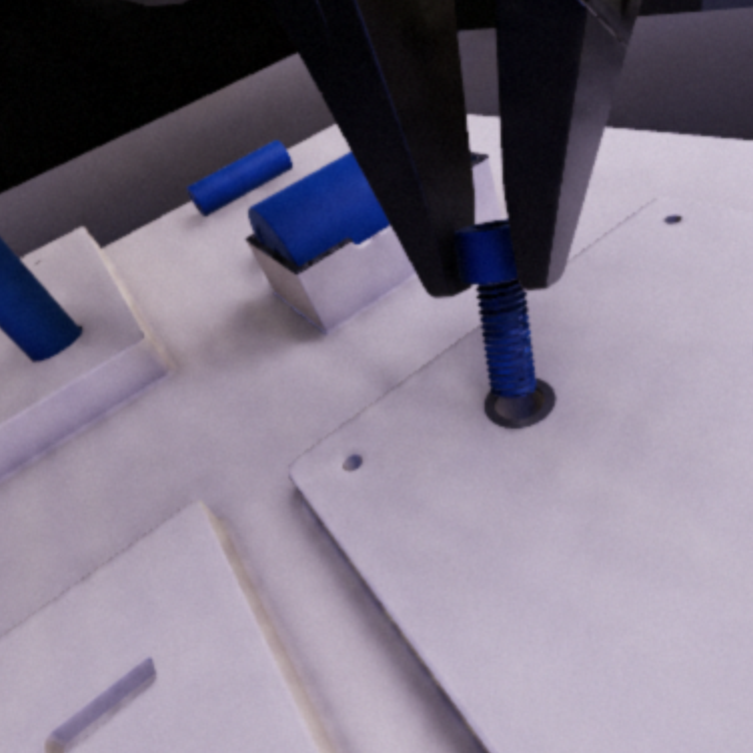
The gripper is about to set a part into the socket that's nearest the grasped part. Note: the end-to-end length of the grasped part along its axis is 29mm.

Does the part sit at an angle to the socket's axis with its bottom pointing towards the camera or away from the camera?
Towards
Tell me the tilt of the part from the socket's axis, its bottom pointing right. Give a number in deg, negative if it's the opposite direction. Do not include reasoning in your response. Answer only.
-6
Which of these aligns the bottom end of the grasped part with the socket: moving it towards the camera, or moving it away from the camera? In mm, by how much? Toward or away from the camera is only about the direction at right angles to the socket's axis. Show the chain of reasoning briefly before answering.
Bottom at (513, 389), socket at (519, 401)
Gap along the axis ≈ 2.9 mm
Pushed straight in, it lands at (516, 401)
Its miss has a component of 0.7 px away from the camera
Scale that way ≈ 3.99 px/mm
Offset = 0.7 / 3.99 = 0.2 mm
Answer: 0.2 mm towards
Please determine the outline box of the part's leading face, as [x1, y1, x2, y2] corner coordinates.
[490, 380, 536, 399]
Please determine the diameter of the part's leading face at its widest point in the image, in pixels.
47
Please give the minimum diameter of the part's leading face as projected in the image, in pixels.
18
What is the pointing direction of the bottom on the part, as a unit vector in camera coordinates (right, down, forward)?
[0.18, 0.93, 0.33]
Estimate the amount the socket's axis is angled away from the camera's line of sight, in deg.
45
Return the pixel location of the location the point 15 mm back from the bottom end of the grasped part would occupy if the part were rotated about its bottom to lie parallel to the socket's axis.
(496, 323)
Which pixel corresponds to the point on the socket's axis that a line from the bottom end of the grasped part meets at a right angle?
(516, 389)
